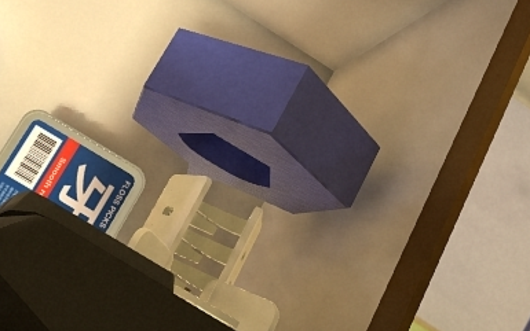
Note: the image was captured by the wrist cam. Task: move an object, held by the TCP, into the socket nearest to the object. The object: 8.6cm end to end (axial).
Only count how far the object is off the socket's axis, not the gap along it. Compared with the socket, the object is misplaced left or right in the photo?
Right
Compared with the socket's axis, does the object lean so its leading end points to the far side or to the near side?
far side
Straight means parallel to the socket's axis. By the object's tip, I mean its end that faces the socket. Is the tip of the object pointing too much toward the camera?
No
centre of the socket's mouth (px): (227, 158)
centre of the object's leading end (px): (221, 197)
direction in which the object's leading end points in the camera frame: [0.49, -0.83, 0.24]
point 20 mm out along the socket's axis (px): (197, 212)
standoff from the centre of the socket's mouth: 12.1 mm
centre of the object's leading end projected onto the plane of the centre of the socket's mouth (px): (239, 165)
